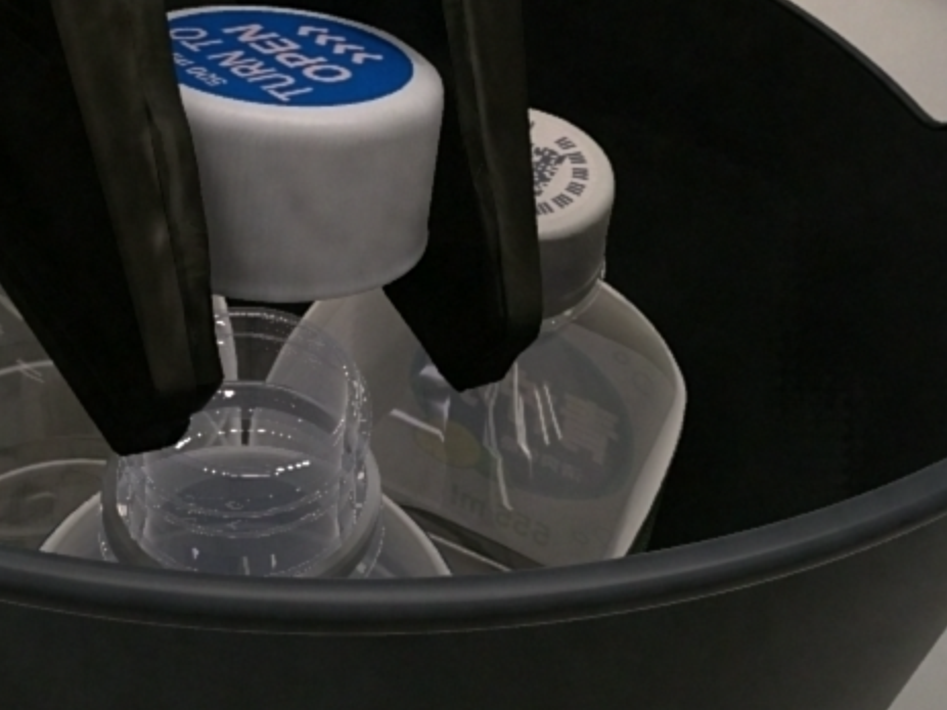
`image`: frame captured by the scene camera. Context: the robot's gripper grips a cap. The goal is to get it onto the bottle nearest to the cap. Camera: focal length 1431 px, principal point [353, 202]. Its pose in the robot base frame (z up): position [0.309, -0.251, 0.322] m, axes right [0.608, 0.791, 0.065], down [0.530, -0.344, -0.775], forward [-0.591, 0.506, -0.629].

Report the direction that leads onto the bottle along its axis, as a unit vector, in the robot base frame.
[0.00, 0.00, -1.00]
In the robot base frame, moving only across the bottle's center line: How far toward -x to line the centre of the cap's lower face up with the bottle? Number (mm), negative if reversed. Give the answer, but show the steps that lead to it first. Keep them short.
Move to the right ≈ -1.2 mm, along [0.58, 0.81, 0.00]
Move away from the viewer ≈ 2.0 mm, along [-0.81, 0.58, 0.00]
x: -1.2 × 0.58 + 2.0 × -0.81 = -2.3 mm
Answer: 2.3
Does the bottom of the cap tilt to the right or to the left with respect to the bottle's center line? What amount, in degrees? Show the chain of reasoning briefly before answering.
Bottom at [262, 220]
10 mm back along its center line: [271, 121]
If it were straight, that would be at [265, 134]
The difference has a component of 5.9 px to the right
At about 11.14 px/mm, that's 5.9 / 11.14 = 0.5 mm
Its back end leans asin(0.5 / 10) = 3° that way, so its bottom points to the left
Answer: left, 3°
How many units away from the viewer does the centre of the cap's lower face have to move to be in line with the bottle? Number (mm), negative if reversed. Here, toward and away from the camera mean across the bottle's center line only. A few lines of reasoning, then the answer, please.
Bottom at [262, 220], bottle at [245, 385]
Gap along the axis ≈ 24.3 mm
Pushed straight on, it lands at [256, 399]
Its miss has a component of 14.1 px toward the viewer
Scale that way ≈ 7.01 px/mm
Offset = 14.1 / 7.01 = 2.0 mm
Answer: 2.0
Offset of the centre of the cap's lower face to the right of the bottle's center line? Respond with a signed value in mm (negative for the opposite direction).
1.2
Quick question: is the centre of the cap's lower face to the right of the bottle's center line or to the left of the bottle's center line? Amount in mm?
right, 1.2 mm
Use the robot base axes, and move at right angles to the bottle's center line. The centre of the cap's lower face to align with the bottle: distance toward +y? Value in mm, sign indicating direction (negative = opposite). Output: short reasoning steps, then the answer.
Move to the right ≈ -1.2 mm, along [0.58, 0.81, 0.00]
Move away from the viewer ≈ 2.0 mm, along [-0.81, 0.58, 0.00]
y: -1.2 × 0.81 + 2.0 × 0.58 = 0.2 mm
Answer: 0.2
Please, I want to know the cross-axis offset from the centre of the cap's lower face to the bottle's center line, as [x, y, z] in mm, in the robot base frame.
[-2.4, 0.2, 0.0]
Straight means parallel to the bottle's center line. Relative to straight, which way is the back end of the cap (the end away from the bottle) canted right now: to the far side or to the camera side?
Far side
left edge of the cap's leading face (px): [94, 207]
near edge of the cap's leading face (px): [263, 302]
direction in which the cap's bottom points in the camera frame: [-0.11, 0.90, 0.43]
